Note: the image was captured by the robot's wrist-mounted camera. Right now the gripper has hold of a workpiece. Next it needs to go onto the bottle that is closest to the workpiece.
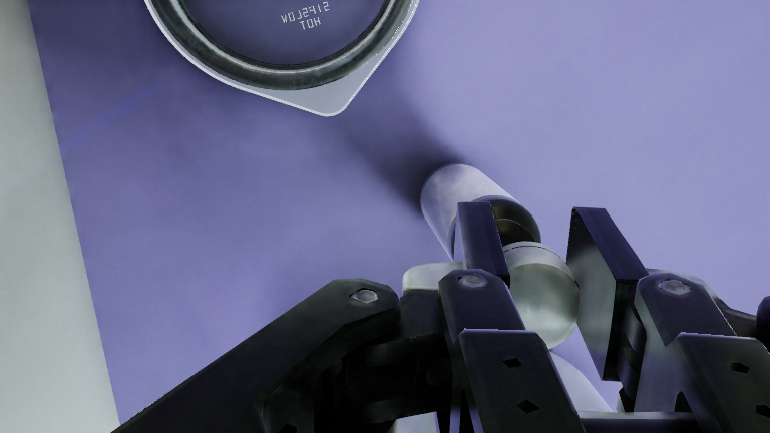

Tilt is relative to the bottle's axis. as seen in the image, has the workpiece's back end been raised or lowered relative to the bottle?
it's been lowered.
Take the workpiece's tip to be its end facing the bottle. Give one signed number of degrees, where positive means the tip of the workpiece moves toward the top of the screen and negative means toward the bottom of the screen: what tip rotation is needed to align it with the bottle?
-3
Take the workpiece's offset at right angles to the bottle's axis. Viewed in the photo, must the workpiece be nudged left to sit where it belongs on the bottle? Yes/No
Yes
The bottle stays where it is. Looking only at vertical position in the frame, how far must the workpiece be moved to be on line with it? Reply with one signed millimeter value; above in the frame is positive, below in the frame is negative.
+3.1 mm
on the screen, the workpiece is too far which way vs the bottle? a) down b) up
a
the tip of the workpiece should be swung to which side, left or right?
left
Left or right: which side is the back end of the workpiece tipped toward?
Left
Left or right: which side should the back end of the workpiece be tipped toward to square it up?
Right
